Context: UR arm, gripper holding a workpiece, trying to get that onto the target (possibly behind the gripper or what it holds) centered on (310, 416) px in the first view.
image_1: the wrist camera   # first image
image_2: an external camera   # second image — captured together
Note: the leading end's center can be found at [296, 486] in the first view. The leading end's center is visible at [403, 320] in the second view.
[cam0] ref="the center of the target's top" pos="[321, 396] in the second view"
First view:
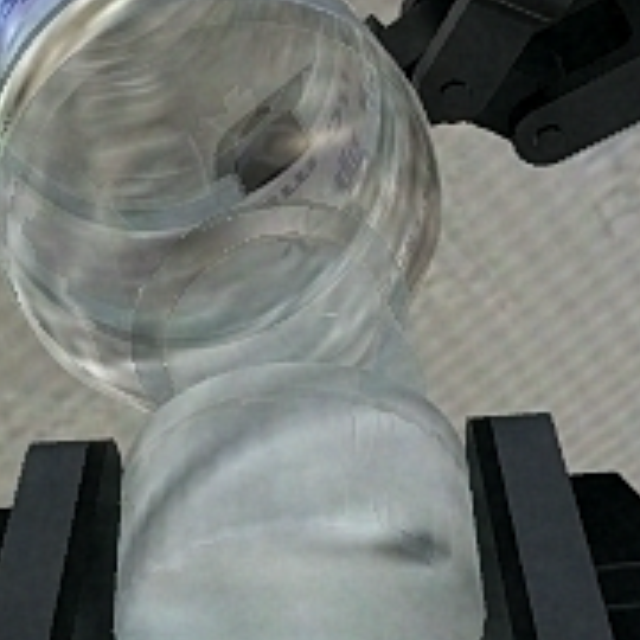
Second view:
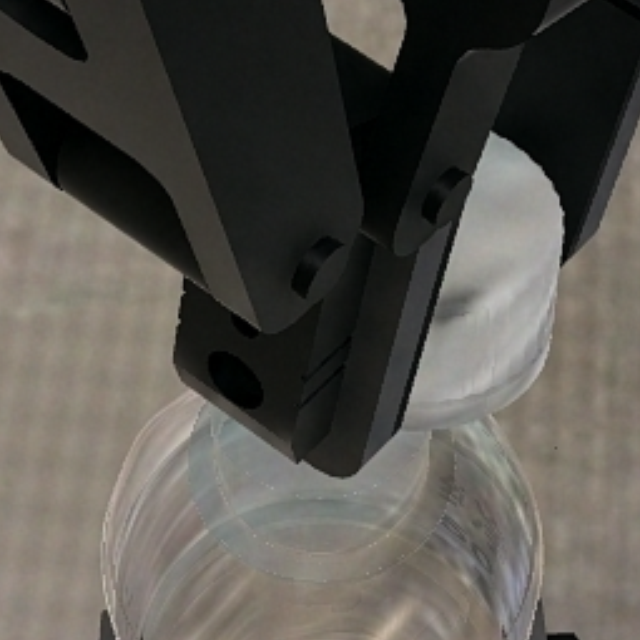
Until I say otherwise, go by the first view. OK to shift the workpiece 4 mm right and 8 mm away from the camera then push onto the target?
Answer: No. Swing the workpiece's tail end 14.3° right and 5.5° toward the camera, pivoting on its leading end. Then make that move, and push it straight on.

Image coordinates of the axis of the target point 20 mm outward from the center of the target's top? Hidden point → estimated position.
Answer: [366, 547]

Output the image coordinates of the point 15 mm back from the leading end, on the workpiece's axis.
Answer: [302, 629]

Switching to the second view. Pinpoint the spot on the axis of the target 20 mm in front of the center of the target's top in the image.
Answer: [321, 307]

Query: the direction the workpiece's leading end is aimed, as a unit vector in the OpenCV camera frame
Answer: [-0.05, 0.69, 0.72]

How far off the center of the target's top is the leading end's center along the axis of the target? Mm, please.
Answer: 17 mm

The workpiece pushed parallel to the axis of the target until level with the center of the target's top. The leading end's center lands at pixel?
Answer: [397, 395]

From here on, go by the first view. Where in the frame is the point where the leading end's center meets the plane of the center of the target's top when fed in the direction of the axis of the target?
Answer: [253, 375]

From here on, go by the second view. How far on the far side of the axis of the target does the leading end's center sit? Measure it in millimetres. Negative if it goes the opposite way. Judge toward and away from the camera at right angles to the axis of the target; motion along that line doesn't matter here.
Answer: 0
